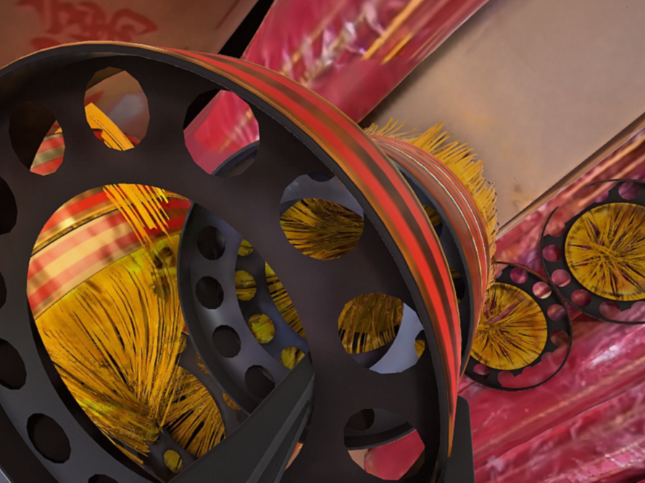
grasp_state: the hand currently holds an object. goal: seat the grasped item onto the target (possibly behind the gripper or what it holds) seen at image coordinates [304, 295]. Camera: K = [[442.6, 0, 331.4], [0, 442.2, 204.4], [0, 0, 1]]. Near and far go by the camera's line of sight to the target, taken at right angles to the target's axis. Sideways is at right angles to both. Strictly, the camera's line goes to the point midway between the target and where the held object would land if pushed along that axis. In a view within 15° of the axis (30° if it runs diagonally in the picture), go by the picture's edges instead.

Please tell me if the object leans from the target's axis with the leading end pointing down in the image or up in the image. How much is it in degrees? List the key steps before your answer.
Leading end at (201, 315)
30 mm back along its center line: (135, 367)
If it were straight, that would be at (128, 353)
The difference has a component of 14.9 px down in the image
At about 3.71 px/mm, that's 14.9 / 3.71 = 4.0 mm
Its tail end leans asin(4.0 / 30) = 8° that way, so its leading end points up in the image
Answer: 8 degrees up
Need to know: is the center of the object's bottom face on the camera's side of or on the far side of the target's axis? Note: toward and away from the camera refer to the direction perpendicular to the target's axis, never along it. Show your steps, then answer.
Leading end at (201, 315), target at (304, 295)
Gap along the axis ≈ 81.5 mm
Pushed straight on, it lands at (308, 259)
Its miss has a component of 21.8 px towards the camera
Scale that way ≈ 1.72 px/mm
Offset = 21.8 / 1.72 = 12.7 mm
Answer: camera's side
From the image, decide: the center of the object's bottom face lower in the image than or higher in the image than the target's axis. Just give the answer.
higher
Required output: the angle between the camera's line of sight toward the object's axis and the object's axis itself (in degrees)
45
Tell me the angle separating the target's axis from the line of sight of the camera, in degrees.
32
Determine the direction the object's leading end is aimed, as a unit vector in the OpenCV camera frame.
[0.33, -0.24, 0.91]
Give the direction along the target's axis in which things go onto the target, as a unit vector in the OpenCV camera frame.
[0.39, -0.12, 0.92]
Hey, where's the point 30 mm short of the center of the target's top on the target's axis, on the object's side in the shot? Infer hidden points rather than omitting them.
(274, 316)
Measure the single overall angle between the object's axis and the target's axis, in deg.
8
